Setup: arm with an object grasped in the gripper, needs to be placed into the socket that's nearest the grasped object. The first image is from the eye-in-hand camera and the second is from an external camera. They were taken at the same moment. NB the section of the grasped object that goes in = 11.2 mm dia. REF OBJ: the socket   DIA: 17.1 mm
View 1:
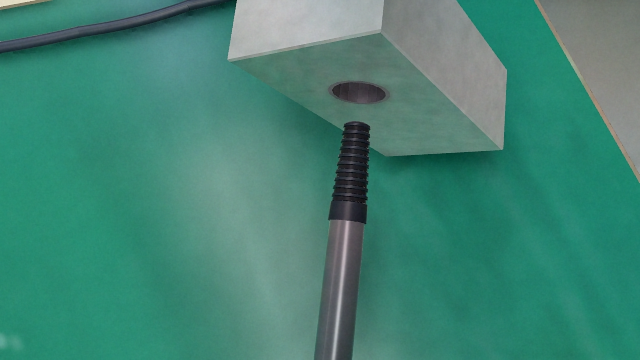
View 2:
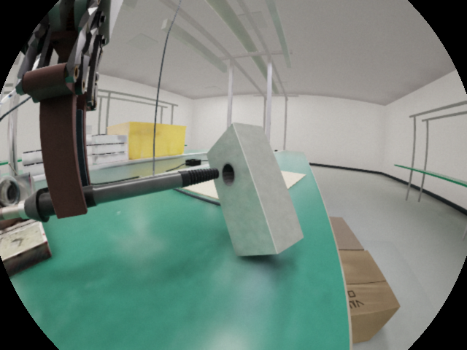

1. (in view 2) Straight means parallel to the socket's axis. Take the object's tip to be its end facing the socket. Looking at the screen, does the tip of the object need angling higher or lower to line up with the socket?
Lower
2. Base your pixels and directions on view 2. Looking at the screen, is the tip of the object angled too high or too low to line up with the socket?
Too high
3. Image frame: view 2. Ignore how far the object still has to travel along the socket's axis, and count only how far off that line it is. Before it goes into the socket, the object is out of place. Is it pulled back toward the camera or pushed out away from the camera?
Pulled back
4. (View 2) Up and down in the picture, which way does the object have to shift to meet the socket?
Down
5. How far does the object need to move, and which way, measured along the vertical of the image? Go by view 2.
1.8 mm toward the bottom
